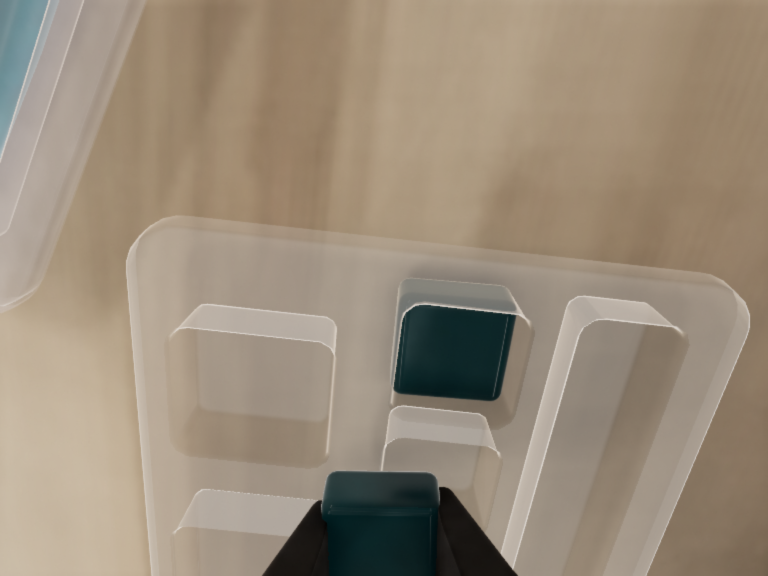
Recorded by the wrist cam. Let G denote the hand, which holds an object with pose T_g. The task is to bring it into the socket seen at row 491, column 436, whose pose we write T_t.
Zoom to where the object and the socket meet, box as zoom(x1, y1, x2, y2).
zoom(200, 216, 560, 576)
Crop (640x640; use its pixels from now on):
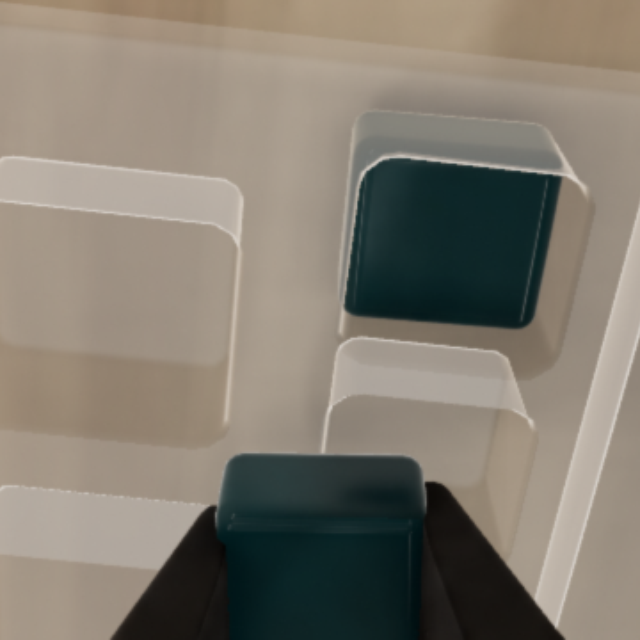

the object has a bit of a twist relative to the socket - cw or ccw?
ccw

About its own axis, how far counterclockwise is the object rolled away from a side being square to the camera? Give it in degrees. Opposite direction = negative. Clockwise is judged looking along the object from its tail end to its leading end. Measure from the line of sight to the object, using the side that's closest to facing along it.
2.4

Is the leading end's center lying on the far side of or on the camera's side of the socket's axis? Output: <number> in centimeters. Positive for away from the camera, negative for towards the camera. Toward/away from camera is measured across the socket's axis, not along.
0.13

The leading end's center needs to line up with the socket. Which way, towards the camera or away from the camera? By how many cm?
towards, 0.13 cm
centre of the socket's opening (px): (419, 489)
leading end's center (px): (324, 520)
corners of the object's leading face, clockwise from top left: (225, 444), (422, 446), (417, 591), (234, 588)
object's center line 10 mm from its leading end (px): (321, 597)
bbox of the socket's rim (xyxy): [306, 393, 542, 577]
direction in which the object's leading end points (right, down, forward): [0.03, -0.40, 0.92]
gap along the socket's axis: 0.30 cm
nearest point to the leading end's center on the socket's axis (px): (421, 510)
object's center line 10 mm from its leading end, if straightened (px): (322, 598)
